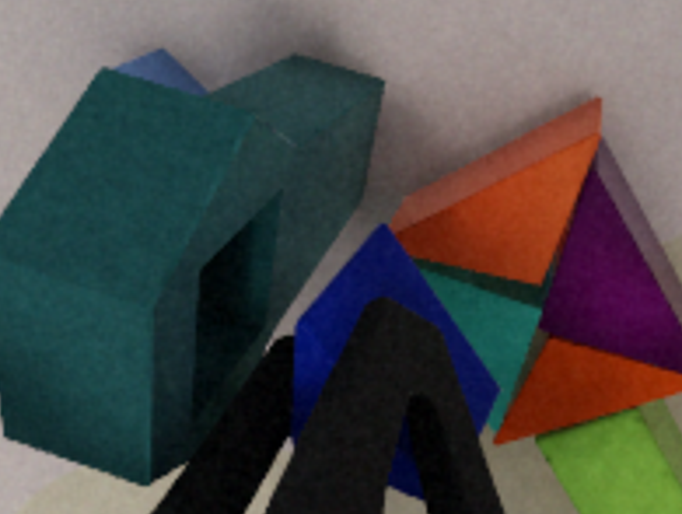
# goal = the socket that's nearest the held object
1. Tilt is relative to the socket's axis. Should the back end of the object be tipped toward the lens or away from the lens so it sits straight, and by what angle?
Away from the lens, 7.4°

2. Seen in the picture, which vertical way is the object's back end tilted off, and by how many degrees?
Down, 3.4°

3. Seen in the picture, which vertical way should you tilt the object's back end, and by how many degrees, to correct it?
Up, 3.4°
